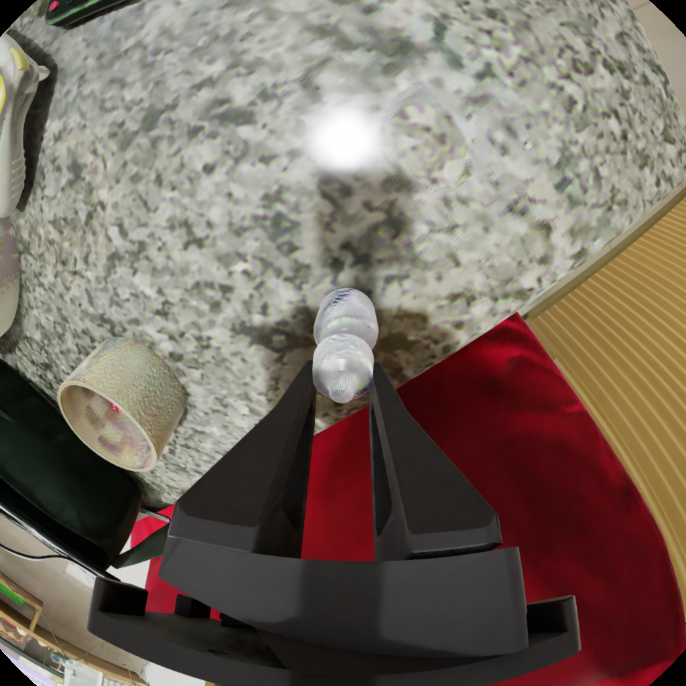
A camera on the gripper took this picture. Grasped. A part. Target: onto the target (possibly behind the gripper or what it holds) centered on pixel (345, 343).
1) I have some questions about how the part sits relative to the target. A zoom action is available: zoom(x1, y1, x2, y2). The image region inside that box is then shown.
zoom(270, 300, 400, 430)
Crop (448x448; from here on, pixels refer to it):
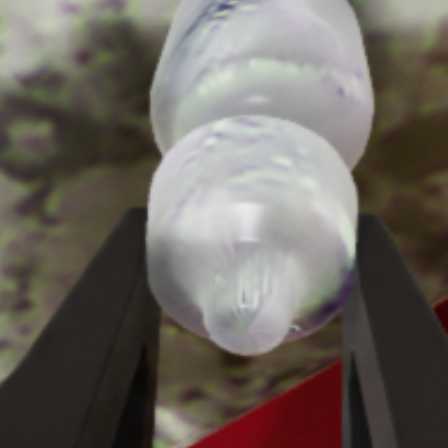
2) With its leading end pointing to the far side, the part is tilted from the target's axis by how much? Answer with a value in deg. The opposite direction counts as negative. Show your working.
If it were straight, the part would be seen about 35° from end-on
It's seen about 38° from end-on
Its tail end leans 38 - 35 = 3° to the far side, so its leading end points to the near side
Answer: -3
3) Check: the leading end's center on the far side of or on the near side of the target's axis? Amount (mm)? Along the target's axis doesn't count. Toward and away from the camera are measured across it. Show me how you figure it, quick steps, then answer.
Leading end at (253, 196), target at (259, 149)
Gap along the axis ≈ 15.6 mm
Pushed straight on, it lands at (258, 124)
Its miss has a component of 24.9 px to the near side
Scale that way ≈ 6.86 px/mm
Offset = 24.9 / 6.86 = 3.6 mm
Answer: 3.6 mm to the near side
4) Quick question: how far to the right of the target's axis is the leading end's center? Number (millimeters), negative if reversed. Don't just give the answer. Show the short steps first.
Leading end at (253, 196), target at (259, 149)
Gap along the axis ≈ 15.6 mm
Pushed straight on, it lands at (258, 124)
Its miss has a component of 2.6 px left
Scale that way ≈ 8.07 px/mm
Offset = 2.6 / 8.07 = 0.3 mm
Answer: -0.3
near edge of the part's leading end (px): (258, 111)
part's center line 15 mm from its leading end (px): (249, 288)
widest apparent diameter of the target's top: 136 px
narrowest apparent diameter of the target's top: 114 px
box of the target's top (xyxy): [192, 90, 327, 204]
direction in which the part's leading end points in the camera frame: [0.03, -0.58, 0.81]
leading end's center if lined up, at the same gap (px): (255, 223)
